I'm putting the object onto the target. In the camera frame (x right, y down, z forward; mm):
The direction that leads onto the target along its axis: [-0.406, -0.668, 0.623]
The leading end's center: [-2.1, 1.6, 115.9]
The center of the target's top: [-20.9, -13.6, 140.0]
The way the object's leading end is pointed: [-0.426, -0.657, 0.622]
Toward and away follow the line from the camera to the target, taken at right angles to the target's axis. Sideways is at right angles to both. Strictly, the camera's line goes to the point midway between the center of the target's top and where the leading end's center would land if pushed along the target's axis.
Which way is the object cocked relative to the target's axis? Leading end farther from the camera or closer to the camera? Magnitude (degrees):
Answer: 0 deg
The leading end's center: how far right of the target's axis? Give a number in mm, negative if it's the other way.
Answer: +8
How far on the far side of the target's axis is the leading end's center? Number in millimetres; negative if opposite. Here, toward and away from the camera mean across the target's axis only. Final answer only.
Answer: -5
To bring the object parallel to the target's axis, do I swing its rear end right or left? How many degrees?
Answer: 1 deg left
